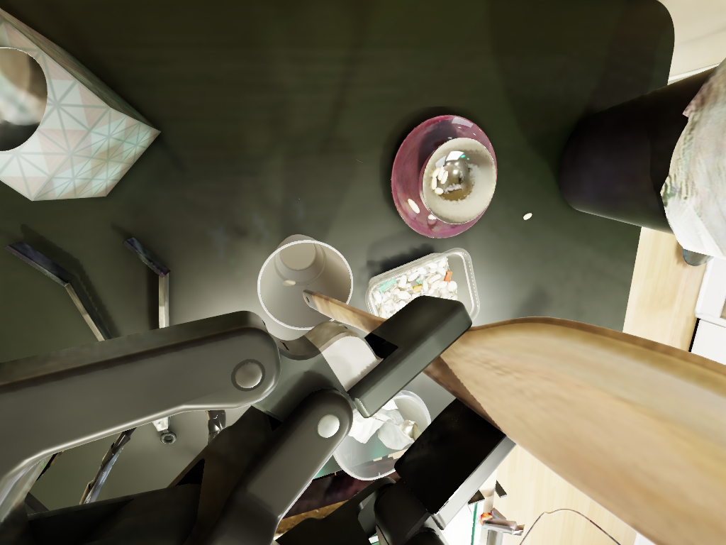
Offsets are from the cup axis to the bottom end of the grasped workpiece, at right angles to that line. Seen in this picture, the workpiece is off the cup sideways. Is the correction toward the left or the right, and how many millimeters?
Toward the right, 3 mm
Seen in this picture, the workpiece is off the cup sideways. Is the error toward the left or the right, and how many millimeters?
Toward the left, 3 mm
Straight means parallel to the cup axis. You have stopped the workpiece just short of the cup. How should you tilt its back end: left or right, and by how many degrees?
Left, 11°
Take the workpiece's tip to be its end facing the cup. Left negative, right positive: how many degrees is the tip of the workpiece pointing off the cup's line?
-11°
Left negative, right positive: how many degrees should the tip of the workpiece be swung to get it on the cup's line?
11°
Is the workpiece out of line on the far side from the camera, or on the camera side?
On the far side from the camera, 4 mm.
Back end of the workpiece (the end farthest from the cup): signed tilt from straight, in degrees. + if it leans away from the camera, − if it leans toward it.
-12°
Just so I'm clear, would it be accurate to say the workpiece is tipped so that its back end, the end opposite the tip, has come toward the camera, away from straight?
Yes
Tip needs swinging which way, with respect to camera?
Toward the camera.
